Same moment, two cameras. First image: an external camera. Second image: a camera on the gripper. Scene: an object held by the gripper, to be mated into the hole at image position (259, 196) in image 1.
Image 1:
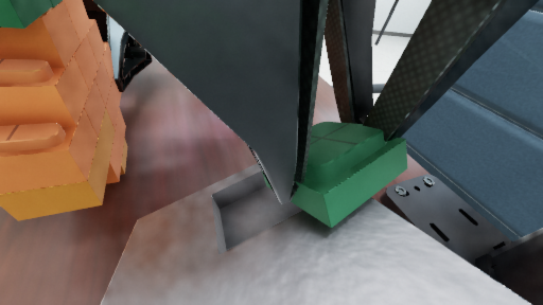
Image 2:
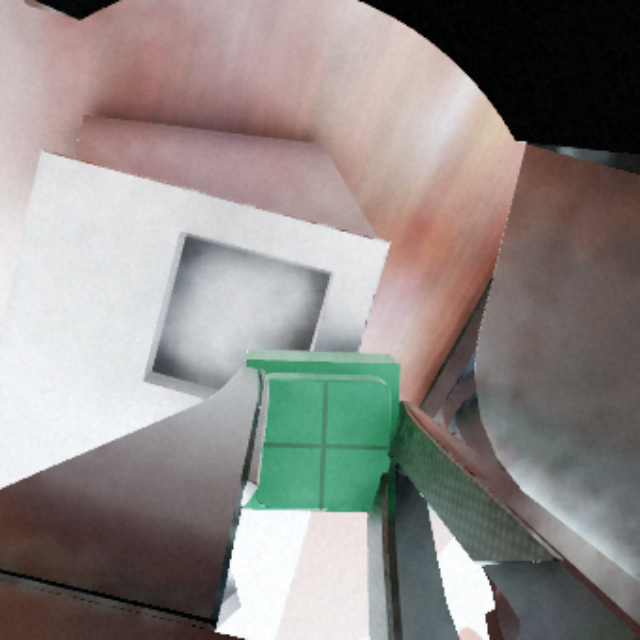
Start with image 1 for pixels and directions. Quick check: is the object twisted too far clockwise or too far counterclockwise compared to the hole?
counterclockwise
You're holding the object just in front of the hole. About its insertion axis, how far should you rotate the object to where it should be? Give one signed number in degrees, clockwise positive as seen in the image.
+13°
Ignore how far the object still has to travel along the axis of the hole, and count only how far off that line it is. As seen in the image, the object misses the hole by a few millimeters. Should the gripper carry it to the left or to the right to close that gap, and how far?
To the left, 25.1 mm
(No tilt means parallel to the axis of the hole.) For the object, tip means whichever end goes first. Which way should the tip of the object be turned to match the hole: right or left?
Right
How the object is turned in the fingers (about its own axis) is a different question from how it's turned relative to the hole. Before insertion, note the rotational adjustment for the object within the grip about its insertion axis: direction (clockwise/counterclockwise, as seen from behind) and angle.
Clockwise, 12°
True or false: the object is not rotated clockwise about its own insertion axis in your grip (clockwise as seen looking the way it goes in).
True
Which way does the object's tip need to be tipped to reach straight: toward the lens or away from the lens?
Away from the lens, by 3°.
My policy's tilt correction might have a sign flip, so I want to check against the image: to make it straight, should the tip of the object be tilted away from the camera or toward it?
The tip should be tilted away from the camera.
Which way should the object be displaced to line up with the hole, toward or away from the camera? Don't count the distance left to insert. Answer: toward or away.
away
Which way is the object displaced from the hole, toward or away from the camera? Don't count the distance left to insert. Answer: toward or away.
toward
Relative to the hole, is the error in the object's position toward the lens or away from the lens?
Toward the lens
